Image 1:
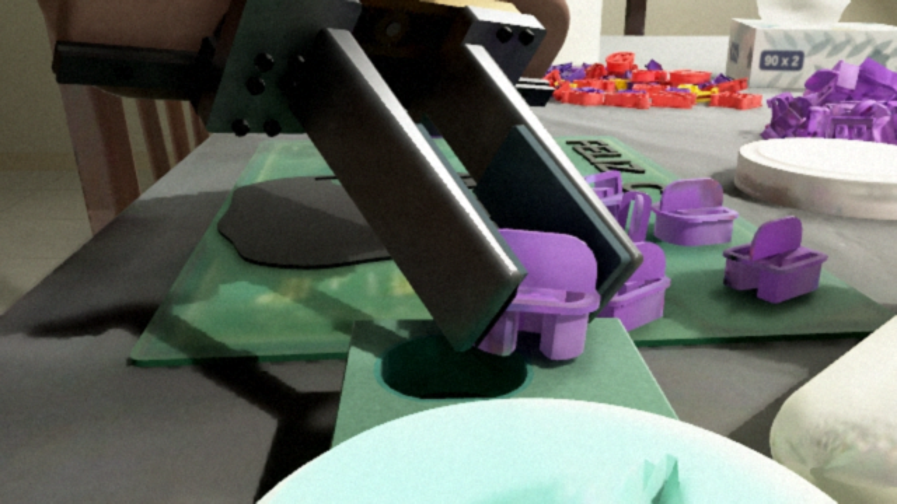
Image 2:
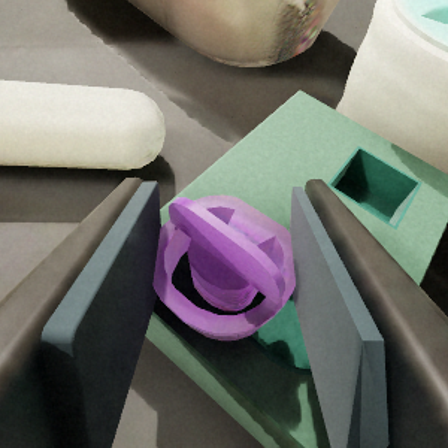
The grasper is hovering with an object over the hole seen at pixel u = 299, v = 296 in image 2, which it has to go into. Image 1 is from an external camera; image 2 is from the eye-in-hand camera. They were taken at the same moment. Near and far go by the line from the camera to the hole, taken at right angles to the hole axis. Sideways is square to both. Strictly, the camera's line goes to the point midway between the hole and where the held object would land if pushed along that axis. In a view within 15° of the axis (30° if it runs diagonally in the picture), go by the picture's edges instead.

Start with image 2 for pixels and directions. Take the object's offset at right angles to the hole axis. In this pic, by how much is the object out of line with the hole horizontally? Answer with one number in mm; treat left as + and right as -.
+16.4 mm

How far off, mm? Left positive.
16.4 mm

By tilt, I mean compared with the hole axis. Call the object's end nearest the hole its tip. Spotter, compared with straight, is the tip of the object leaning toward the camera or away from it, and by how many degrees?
Away from the camera, 4°

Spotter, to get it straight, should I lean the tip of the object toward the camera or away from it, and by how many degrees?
Toward the camera, 4°

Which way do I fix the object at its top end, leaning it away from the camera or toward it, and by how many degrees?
Away from the camera, 4°

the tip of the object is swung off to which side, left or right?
right

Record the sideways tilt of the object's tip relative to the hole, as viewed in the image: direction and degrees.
Right, 6°

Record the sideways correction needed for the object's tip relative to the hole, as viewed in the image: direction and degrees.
Left, 6°
